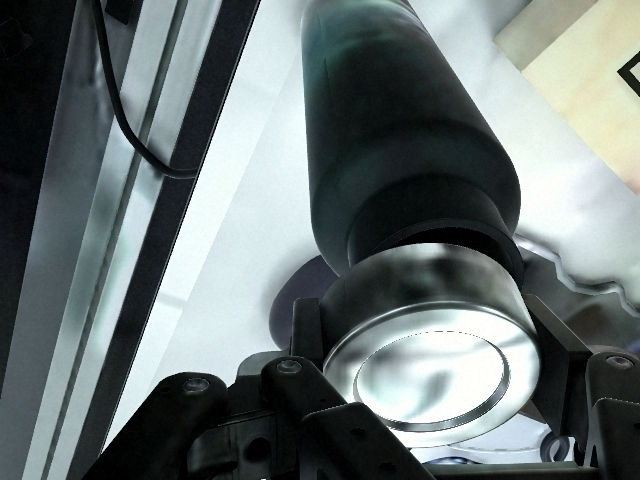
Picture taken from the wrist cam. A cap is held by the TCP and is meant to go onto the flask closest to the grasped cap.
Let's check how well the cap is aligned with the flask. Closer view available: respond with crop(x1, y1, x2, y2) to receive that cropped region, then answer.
crop(200, 70, 590, 460)
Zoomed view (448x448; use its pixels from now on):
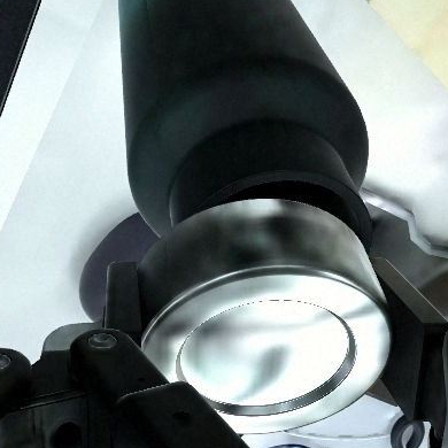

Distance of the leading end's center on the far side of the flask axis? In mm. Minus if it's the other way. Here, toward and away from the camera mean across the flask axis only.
2.0

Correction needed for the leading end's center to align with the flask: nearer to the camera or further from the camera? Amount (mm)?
nearer, 2.0 mm

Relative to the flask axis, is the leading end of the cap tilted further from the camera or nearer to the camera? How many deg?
nearer, 2 degrees

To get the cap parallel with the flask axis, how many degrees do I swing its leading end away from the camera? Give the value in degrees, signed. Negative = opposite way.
2

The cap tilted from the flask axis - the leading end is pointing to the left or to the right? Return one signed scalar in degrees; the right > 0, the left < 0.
1

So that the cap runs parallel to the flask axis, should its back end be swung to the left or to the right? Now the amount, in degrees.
right, 1 degree
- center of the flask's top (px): (274, 252)
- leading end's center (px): (249, 289)
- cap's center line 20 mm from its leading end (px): (264, 355)
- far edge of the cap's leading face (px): (271, 360)
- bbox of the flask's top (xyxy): [176, 170, 373, 320]
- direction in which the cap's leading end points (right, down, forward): [-0.03, -0.61, 0.79]
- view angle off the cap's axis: 47 degrees
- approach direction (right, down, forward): [-0.04, -0.58, 0.81]
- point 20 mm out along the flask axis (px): (292, 310)

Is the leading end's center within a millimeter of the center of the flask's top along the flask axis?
no
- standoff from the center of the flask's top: 8.3 mm
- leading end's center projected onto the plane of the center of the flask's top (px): (243, 266)
